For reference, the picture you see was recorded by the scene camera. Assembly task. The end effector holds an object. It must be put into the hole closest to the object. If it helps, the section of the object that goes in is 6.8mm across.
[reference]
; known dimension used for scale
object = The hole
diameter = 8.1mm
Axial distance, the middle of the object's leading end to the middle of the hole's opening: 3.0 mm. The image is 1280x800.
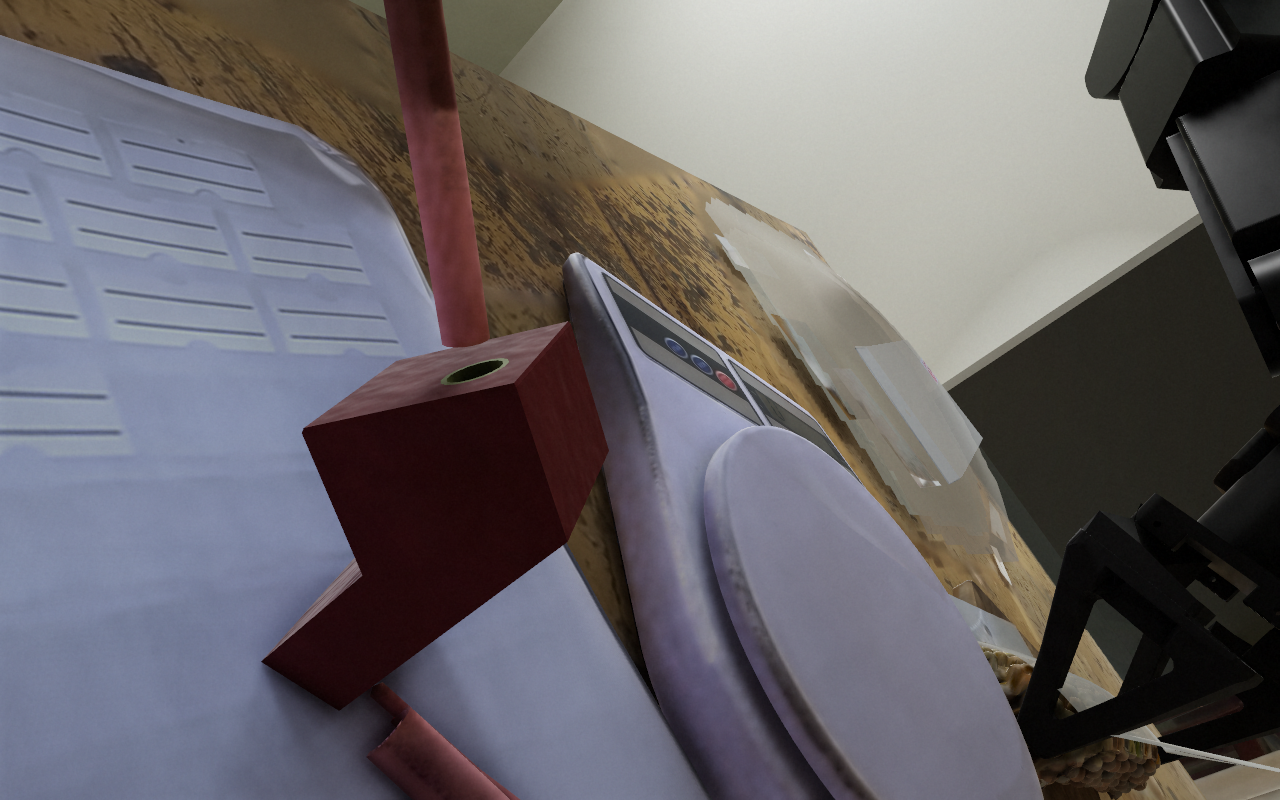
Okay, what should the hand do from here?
Swing the object's tail end 10 deg to the left and 6 deg away from the viewer, pivoting on its leading end. Shift the object 3.2 mm toward the viewer. Then push it straight in.
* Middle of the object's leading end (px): [467, 346]
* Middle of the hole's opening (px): [474, 371]
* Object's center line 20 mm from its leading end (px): [444, 203]
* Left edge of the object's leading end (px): [442, 350]
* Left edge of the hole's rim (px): [446, 380]
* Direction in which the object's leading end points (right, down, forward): [0.07, 0.93, 0.36]
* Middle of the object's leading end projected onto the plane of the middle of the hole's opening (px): [473, 366]
